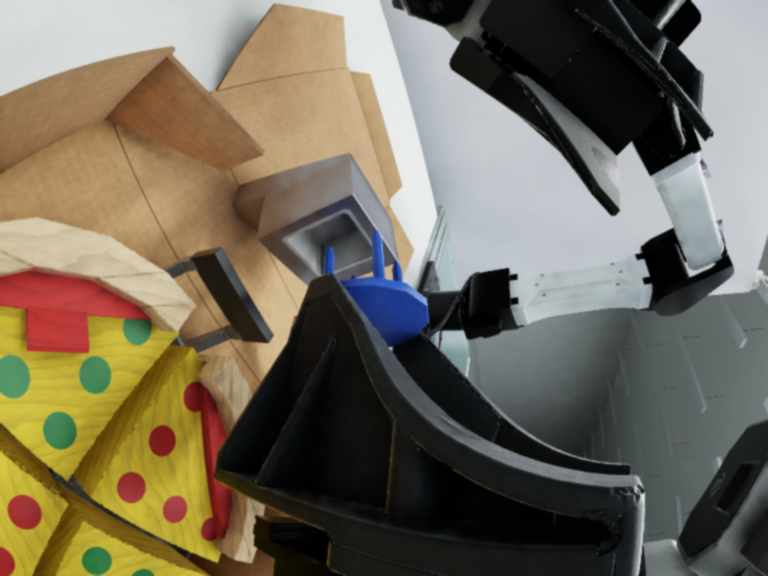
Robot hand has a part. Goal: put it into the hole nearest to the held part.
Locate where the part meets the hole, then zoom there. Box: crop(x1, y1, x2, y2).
crop(230, 80, 510, 360)
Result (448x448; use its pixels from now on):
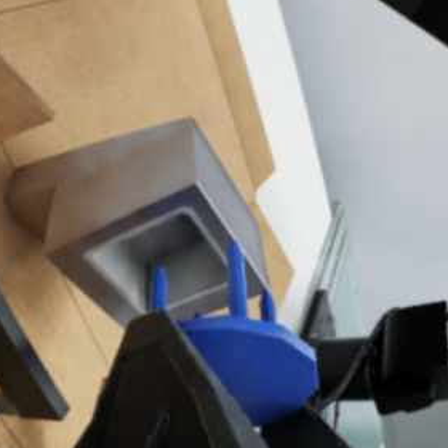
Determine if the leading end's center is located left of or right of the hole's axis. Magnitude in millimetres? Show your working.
Leading end at (214, 280), hole at (164, 267)
Gap along the axis ≈ 5.0 mm
Pushed straight in, it lands at (212, 268)
Its miss has a component of 48.4 px right
Scale that way ≈ 3.25 px/mm
Offset = 48.4 / 3.25 = 14.9 mm
Answer: 14.9 mm right
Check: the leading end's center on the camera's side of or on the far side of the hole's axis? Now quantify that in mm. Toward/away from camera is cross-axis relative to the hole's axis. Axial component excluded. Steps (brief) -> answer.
Leading end at (214, 280), hole at (164, 267)
Gap along the axis ≈ 5.0 mm
Pushed straight in, it lands at (212, 268)
Its miss has a component of 4.4 px away from the camera
Scale that way ≈ 2.21 px/mm
Offset = 4.4 / 2.21 = 2.0 mm
Answer: 2.0 mm to the far side
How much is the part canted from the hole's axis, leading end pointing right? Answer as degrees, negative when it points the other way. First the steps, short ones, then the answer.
Leading end at (214, 280)
30 mm back along its center line: (217, 363)
If it were straight, that would be at (222, 363)
The difference has a component of 5.6 px left
At about 3.7 px/mm, that's 5.6 / 3.7 = 1.5 mm
Its rear end leans asin(1.5 / 30) = 3° that way, so its leading end points right
Answer: +3
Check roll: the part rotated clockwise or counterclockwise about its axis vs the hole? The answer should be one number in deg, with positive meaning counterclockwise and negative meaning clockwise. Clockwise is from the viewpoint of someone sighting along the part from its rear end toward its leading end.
0
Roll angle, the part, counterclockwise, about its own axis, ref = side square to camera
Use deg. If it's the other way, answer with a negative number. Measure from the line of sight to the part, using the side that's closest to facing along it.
+25
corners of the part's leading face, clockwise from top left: (153, 268), (236, 237), (271, 292), (195, 317)
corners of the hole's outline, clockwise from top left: (88, 255), (186, 210), (236, 279), (147, 313)
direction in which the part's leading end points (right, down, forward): [-0.06, -0.81, 0.59]
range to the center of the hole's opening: 16.6 cm
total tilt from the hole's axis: 3 deg
